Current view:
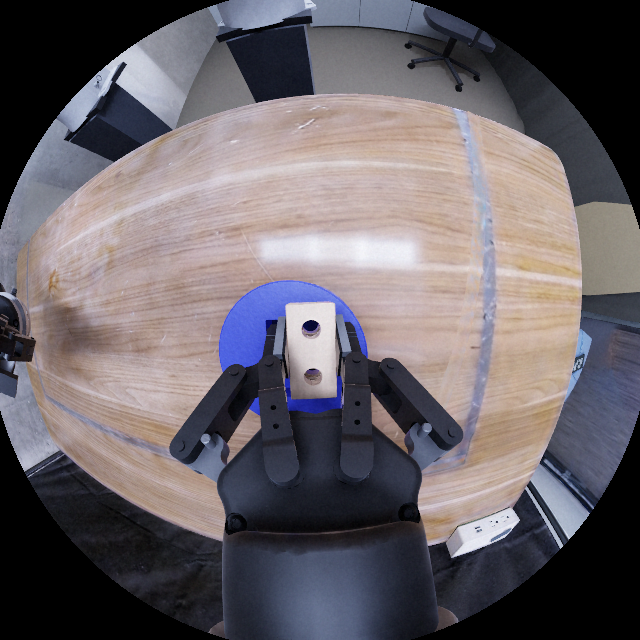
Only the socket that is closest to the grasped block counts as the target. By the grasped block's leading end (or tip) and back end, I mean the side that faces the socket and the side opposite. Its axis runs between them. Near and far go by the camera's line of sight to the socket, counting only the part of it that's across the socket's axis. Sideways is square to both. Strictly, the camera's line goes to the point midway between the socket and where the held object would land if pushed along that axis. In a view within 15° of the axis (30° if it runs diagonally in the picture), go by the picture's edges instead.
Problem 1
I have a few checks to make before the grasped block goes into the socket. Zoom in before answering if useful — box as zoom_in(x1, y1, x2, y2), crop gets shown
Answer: zoom_in(190, 220, 410, 440)
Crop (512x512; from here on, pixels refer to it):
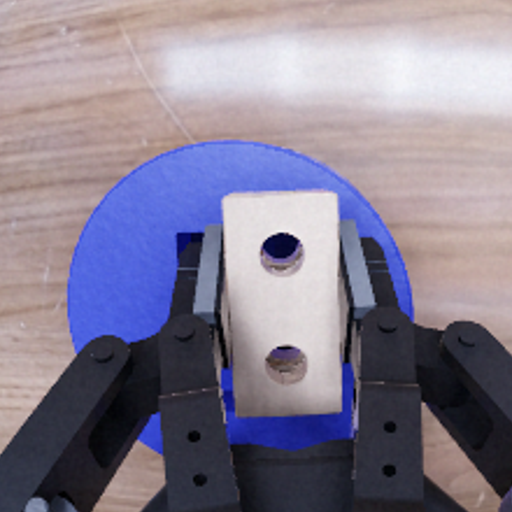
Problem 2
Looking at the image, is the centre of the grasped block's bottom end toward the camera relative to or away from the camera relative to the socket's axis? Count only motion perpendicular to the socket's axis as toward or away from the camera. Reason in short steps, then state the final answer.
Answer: Leading end at (281, 287), socket at (229, 325)
Gap along the axis ≈ 3.6 mm
Pushed straight in, it lands at (282, 285)
Its miss has a component of 61.7 px toward the camera
Scale that way ≈ 2.9 px/mm
Offset = 61.7 / 2.9 = 21.3 mm
=> Toward
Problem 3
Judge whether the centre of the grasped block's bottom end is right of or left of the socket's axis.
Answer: Right
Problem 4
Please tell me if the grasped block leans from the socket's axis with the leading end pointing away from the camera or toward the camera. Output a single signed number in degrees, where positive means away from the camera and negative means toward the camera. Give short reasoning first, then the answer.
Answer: Leading end at (281, 287)
30 mm back along its center line: (284, 311)
If it were straight, that would be at (269, 315)
The difference has a component of 9.4 px toward the camera
At about 3.64 px/mm, that's 9.4 / 3.64 = 2.6 mm
Its back end leans asin(2.6 / 30) = 5° that way, so its leading end points away from the camera
=> 5
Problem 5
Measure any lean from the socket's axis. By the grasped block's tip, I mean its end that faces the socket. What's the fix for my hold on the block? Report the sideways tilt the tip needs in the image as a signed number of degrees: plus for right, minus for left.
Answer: 6°
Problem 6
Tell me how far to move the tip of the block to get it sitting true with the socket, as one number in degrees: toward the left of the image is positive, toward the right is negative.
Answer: -6°
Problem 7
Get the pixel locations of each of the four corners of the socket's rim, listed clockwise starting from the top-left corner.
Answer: (175, 232), (273, 229), (282, 411), (192, 410)
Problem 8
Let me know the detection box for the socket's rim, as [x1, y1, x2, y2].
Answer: [175, 229, 282, 411]
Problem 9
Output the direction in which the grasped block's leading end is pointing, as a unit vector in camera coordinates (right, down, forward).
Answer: [-0.06, -0.11, 0.99]
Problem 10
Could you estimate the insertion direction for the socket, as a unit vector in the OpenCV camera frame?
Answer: [0.07, -0.14, 0.99]
